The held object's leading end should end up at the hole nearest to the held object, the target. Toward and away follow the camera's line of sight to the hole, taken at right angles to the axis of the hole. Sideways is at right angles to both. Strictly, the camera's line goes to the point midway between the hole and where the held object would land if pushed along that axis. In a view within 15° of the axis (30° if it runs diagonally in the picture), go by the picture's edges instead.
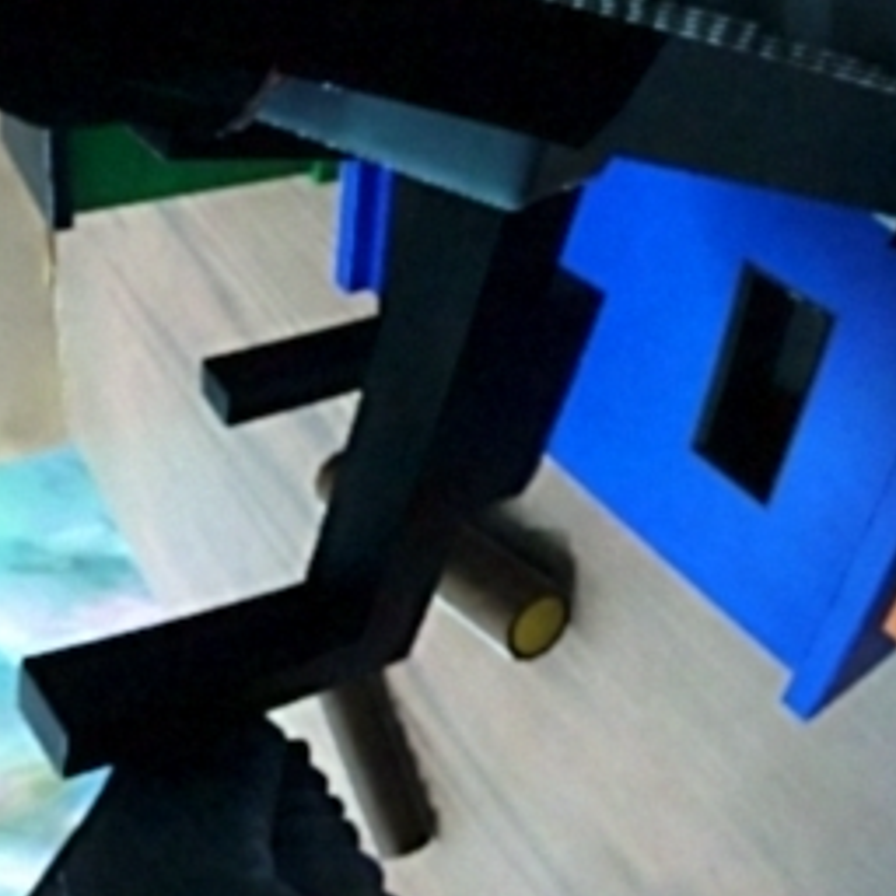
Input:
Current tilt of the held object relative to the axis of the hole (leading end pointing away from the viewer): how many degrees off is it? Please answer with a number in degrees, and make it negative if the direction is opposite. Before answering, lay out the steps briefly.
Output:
If it were straight, the held object would be seen about 54° from end-on
It's seen about 41° from end-on
Its rear end leans 54 - 41 = 13° toward the viewer, so its leading end points away from the viewer
Answer: +13

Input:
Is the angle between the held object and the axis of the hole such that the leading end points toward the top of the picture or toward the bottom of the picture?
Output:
down

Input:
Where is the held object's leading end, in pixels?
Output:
(544, 370)

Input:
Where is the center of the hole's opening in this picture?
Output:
(757, 389)

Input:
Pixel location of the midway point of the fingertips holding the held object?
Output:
(293, 447)

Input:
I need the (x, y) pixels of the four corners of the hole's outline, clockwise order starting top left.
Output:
(749, 271), (826, 319), (763, 499), (697, 447)

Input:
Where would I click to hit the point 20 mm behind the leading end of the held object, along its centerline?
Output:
(365, 411)

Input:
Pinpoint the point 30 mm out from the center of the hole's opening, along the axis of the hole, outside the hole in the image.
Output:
(519, 494)

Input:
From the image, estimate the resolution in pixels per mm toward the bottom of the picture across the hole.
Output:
10.0

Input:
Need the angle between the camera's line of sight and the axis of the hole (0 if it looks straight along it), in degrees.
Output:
44

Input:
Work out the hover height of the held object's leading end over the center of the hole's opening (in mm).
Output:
23.7

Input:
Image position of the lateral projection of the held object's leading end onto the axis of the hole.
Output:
(578, 470)

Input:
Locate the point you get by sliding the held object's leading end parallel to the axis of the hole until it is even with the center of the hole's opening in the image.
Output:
(727, 303)
